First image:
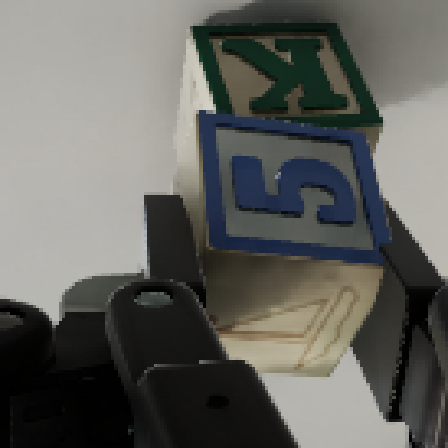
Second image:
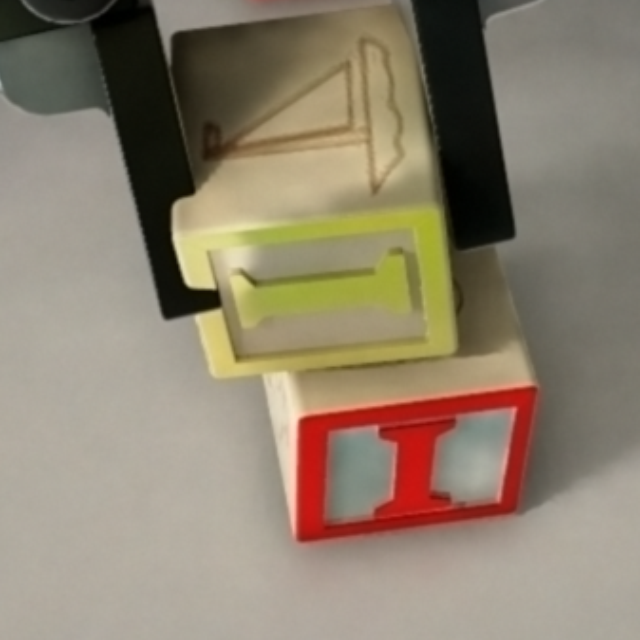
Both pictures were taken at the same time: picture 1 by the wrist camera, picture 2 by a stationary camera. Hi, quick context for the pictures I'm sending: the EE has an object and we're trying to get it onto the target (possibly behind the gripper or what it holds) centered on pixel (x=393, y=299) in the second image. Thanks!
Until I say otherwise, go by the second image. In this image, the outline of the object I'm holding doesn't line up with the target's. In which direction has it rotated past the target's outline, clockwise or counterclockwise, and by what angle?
Clockwise, 7°.
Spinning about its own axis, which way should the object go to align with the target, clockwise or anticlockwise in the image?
It should go anticlockwise.
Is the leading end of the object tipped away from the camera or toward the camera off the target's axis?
Away
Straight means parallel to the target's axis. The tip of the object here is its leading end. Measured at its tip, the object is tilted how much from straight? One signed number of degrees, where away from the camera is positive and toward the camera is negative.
+2°
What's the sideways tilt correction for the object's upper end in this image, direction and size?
Right, 7°
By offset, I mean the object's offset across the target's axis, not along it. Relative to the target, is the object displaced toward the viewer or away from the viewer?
Away from the viewer
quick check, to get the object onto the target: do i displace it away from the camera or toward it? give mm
toward the camera, 3 mm
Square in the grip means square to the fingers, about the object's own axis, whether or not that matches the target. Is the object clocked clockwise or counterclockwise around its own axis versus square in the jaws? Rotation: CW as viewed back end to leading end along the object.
Clockwise
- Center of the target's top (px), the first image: [290, 189]
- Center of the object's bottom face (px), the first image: [257, 182]
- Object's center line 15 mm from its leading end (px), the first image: [266, 249]
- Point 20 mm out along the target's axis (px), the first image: [320, 276]
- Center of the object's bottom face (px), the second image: [326, 263]
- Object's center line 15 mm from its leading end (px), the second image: [312, 190]
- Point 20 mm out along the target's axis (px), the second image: [401, 195]
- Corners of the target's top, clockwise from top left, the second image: [255, 218], [481, 189], [542, 386], [296, 419]
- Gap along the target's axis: 2 mm
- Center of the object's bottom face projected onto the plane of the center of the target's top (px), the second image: [326, 275]
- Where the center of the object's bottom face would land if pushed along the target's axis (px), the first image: [254, 173]
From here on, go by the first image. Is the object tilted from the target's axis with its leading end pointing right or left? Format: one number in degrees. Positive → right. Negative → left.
+7
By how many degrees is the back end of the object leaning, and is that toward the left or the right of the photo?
7°, toward the left.
